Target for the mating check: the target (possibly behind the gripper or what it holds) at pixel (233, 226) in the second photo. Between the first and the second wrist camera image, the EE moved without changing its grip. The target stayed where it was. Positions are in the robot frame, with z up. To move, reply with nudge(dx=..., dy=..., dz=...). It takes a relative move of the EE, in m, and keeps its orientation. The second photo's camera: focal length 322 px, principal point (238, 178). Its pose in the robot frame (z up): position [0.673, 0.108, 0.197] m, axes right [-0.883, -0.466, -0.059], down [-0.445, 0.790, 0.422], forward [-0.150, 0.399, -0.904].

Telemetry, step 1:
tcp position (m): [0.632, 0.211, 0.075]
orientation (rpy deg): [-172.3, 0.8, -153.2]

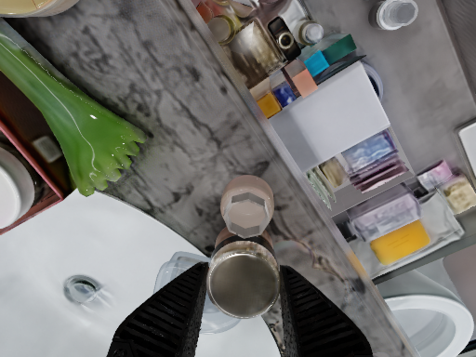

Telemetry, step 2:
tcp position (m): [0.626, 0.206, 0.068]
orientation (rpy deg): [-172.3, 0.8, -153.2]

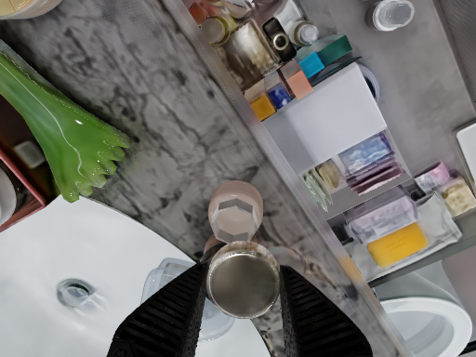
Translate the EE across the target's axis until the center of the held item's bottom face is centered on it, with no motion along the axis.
nudge(dx=0.007, dy=0.003, dz=0.000)
